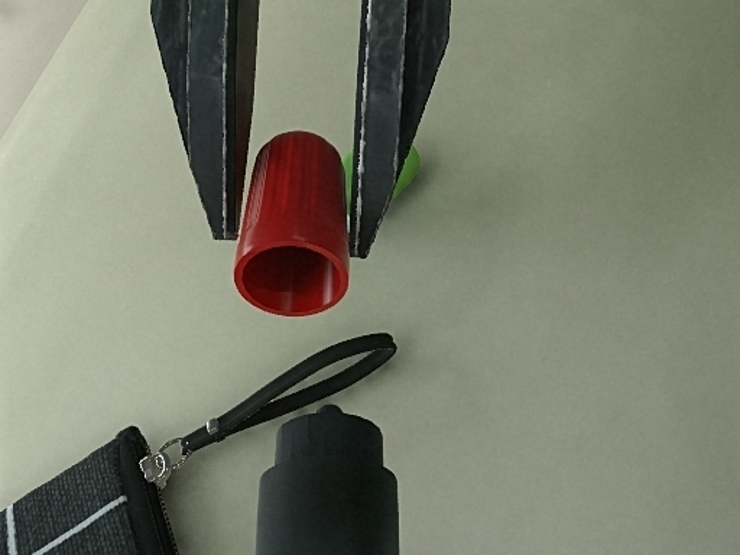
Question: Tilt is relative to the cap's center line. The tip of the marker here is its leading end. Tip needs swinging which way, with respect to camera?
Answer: Away from the camera.
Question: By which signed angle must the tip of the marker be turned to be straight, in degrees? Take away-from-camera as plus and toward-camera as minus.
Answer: +5°
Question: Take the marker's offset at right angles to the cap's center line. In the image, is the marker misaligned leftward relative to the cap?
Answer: No
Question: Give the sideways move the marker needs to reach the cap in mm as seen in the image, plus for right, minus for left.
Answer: -6.9 mm
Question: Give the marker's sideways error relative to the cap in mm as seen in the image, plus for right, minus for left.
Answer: +6.9 mm
